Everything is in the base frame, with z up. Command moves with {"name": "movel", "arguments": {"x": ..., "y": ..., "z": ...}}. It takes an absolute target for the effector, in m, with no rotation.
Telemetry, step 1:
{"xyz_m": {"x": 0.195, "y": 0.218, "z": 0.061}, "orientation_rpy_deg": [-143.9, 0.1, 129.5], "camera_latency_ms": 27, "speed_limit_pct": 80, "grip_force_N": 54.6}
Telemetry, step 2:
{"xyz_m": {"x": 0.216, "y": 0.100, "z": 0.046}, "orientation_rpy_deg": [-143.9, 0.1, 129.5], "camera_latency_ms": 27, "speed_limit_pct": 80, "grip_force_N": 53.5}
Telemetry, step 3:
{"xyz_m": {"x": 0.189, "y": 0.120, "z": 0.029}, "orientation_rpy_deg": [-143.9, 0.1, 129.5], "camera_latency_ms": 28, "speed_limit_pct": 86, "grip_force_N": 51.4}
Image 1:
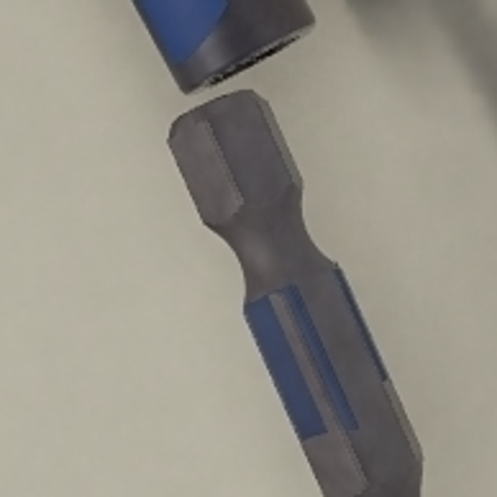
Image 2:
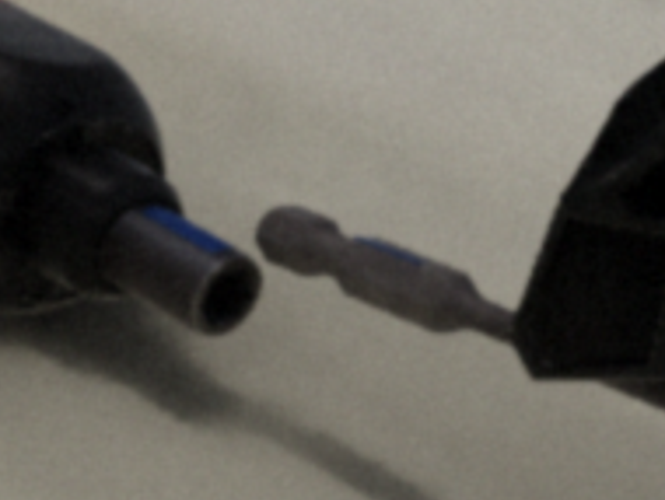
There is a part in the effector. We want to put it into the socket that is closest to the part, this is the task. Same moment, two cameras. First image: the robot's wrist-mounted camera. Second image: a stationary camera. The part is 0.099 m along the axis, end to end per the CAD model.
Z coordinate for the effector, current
0.029
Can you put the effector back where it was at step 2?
{"name": "movel", "arguments": {"x": 0.216, "y": 0.100, "z": 0.046}}
